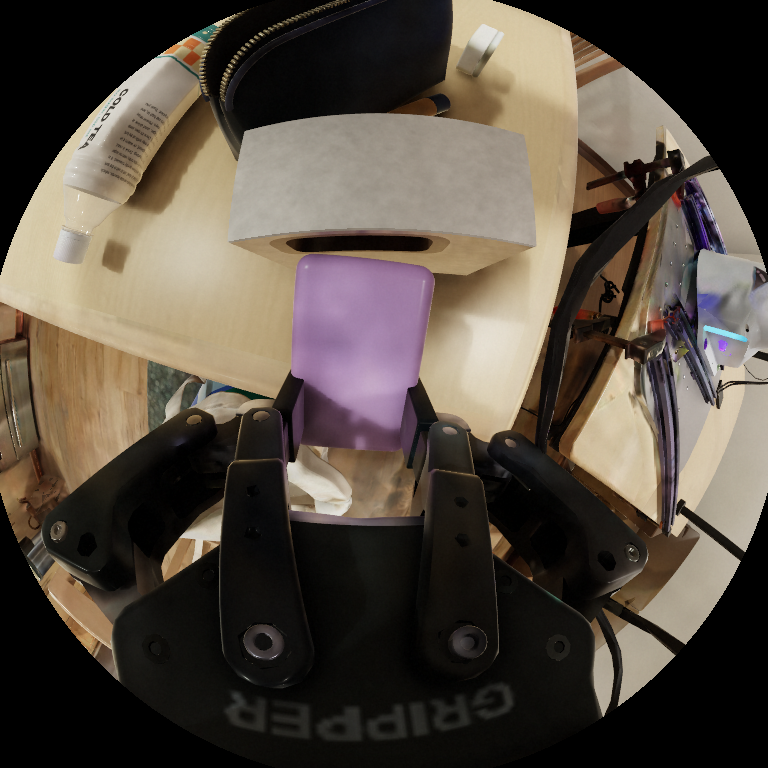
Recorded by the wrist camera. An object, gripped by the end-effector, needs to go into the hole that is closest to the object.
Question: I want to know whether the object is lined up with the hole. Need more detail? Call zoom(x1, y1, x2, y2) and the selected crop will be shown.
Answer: zoom(180, 180, 550, 550)
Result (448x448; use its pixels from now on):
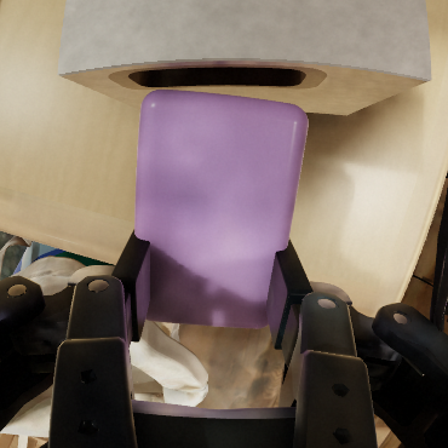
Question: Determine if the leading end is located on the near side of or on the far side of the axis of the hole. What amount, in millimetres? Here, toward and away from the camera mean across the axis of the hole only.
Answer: 0.0 mm
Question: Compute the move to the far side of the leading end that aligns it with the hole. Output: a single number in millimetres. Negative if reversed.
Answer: 0.0
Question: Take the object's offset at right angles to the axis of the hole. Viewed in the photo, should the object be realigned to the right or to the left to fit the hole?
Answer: Left
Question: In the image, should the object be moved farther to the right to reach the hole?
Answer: No
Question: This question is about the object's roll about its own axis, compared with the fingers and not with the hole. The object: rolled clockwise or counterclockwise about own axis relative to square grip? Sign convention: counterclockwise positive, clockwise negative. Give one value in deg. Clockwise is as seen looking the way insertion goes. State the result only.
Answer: 0
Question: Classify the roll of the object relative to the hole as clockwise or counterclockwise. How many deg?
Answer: Clockwise, 6 degrees
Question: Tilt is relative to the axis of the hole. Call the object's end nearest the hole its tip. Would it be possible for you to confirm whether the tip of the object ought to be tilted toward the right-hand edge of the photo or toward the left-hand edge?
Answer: It ought to be tilted toward the left-hand edge.
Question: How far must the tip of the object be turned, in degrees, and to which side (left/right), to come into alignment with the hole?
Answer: 6 degrees, left
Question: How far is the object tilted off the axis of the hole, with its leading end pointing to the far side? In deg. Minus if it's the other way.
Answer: -8
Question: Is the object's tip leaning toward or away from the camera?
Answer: It's leaning toward the camera.
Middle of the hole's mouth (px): (216, 77)
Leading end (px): (227, 95)
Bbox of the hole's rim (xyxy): [121, 70, 310, 88]
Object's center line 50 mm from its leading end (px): (210, 247)
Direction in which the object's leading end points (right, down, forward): [0.13, -0.92, -0.38]
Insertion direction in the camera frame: [0.02, -0.97, -0.25]
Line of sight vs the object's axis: 87 degrees
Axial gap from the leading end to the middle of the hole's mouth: 5.8 mm
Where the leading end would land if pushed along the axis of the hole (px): (227, 77)
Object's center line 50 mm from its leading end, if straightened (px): (225, 256)
